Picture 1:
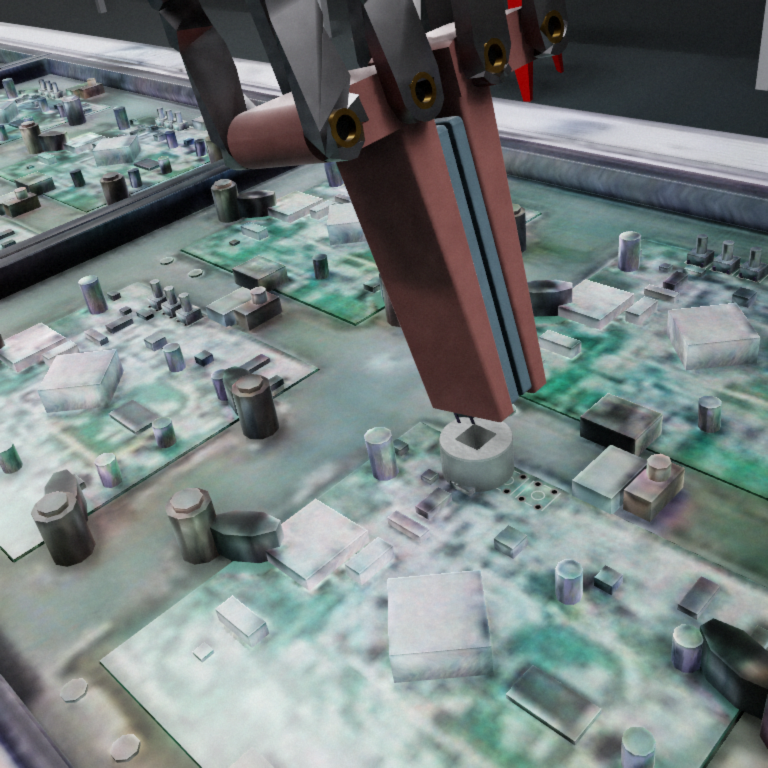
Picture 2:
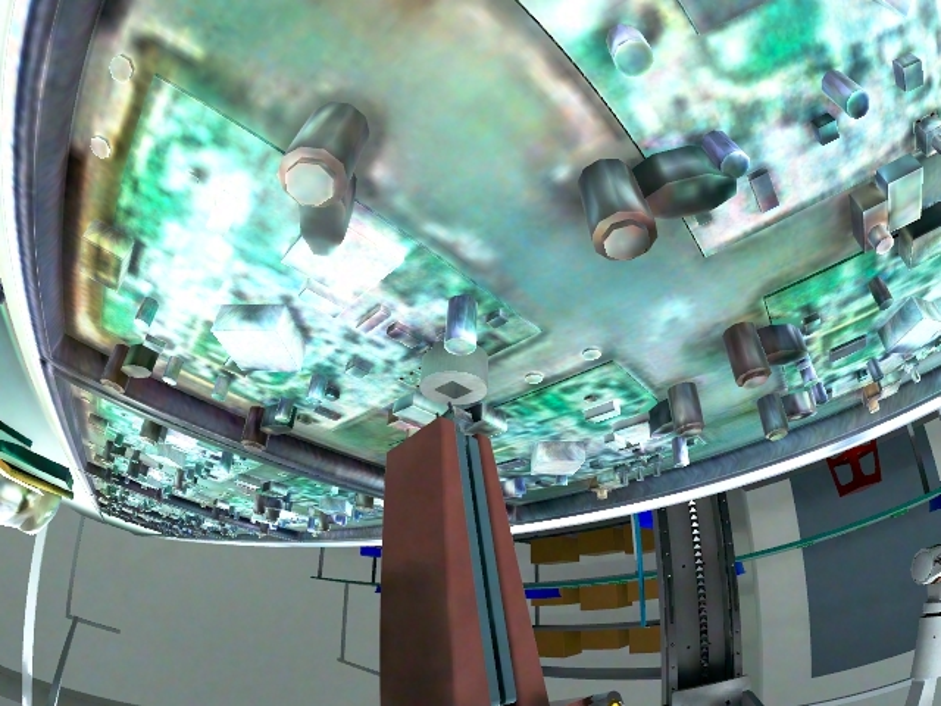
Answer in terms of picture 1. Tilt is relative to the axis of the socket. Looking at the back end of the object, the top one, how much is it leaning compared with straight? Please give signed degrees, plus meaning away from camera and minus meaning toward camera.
+12°

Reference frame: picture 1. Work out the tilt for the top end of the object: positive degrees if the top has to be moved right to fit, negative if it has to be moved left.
+16°

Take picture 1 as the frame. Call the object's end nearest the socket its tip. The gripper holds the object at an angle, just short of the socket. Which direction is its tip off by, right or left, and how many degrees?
Right, 16 degrees
